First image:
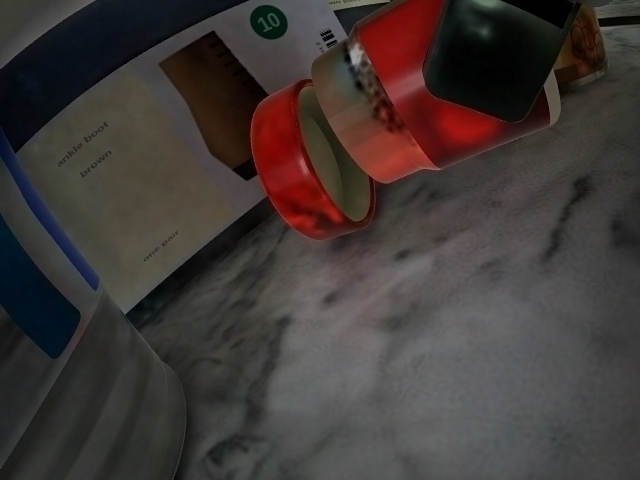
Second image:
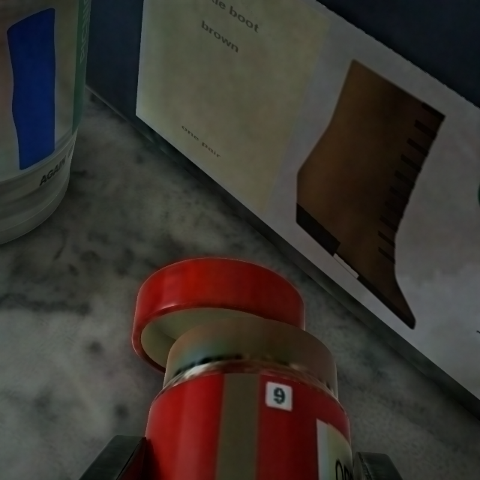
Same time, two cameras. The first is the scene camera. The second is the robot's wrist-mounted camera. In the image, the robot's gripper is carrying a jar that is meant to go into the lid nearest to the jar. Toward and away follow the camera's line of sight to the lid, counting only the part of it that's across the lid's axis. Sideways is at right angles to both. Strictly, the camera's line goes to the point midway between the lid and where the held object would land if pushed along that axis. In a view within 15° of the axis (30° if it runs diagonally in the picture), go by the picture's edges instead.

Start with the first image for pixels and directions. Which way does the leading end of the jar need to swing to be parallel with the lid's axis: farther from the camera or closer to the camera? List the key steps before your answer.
If it were straight, the jar would be seen about 74° from end-on
It's seen about 71° from end-on
Its tail end leans 74 - 71 = 3° closer to the camera, so its leading end points farther from the camera
Answer: Closer
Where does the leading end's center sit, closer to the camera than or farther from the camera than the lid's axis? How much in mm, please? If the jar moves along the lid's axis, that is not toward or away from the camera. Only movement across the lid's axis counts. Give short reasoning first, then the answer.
The first image: leading end at (359, 116), lid at (341, 150)
The second image: leading end at (251, 370), lid at (217, 350)
Let g be the gap along the axis, d the offset away from the first image's camera, and s the offset downward in the first image
s ≈ -6.8 mm
In the first image it looks 8.1 mm out along the axis: 0.94 g + 0.35 d + 0.01 s = 8.1
In the second image it looks 8.4 mm across the axis (right is positive): 0.92 d - 0.4 s = 8.4
Solving: g = 6.4 mm, d = 6.2 mm
Answer: Farther, 6.2 mm
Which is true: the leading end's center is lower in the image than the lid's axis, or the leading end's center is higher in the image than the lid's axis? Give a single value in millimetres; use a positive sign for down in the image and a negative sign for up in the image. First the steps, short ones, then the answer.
Leading end at (359, 116), lid at (341, 150)
Gap along the axis ≈ 6.4 mm
Pushed straight in, it lands at (339, 125)
Its miss has a component of 24.4 px up in the image
Scale that way ≈ 3.56 px/mm
Offset = 24.4 / 3.56 = 6.9 mm
Answer: -6.9
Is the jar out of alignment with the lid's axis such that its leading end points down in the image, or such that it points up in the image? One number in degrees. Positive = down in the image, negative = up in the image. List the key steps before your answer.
Leading end at (359, 116)
20 mm back along its center line: (421, 84)
If it were straight, that would be at (425, 91)
The difference has a component of 7.8 px up in the image
At about 3.79 px/mm, that's 7.8 / 3.79 = 2.1 mm
Its tail end leans asin(2.1 / 20) = 6° that way, so its leading end points down in the image
Answer: +6
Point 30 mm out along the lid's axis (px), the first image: (447, 112)
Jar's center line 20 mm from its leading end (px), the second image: (247, 449)
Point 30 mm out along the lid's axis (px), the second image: (208, 473)
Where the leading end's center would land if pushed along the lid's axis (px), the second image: (252, 346)
